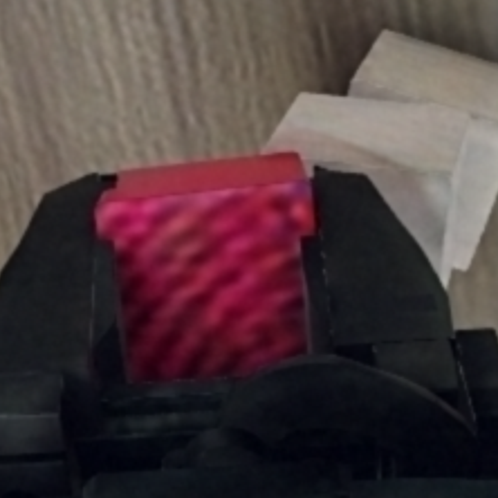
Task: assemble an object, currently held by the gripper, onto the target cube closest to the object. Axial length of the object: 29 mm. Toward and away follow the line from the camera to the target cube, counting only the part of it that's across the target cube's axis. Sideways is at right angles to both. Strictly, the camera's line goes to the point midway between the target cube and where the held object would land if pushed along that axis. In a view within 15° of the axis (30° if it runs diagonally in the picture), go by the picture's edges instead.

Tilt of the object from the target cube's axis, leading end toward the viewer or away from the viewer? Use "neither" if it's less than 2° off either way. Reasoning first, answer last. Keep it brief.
Leading end at (216, 252)
20 mm back along its center line: (214, 283)
If it were straight, that would be at (177, 312)
The difference has a component of 38.4 px toward the viewer
At about 6.02 px/mm, that's 38.4 / 6.02 = 6.4 mm
Its tail end leans asin(6.4 / 20) = 19° that way, so its leading end points away from the viewer
Answer: away
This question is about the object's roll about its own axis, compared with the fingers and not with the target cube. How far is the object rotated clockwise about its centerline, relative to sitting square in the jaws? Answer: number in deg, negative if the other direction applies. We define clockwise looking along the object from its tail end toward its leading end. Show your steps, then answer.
Across its leading end, its midline runs from (124, 262) to (308, 242)
Square in the fingers, that would run from (124, 259) to (309, 245)
So it's rolled about 2° anticlockwise
Answer: -2
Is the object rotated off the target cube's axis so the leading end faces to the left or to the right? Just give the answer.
left
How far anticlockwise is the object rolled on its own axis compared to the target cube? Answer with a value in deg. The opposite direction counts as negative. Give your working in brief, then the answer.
Across its leading end, its midline runs from (124, 262) to (308, 242)
Matched to the target cube, that would run from (124, 247) to (309, 257)
So it's rolled about 10° anticlockwise
Answer: 10
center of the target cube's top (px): (346, 249)
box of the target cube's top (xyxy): [251, 152, 452, 344]
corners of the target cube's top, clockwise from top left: (258, 152), (452, 175), (433, 344), (251, 315)
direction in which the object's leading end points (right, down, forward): [0.09, -0.23, 0.97]
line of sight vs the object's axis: 13°
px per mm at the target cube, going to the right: 6.3
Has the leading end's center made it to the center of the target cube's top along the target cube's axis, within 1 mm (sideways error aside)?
no
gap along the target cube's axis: 13.0 mm
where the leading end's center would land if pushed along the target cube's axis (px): (237, 218)
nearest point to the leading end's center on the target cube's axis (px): (330, 285)
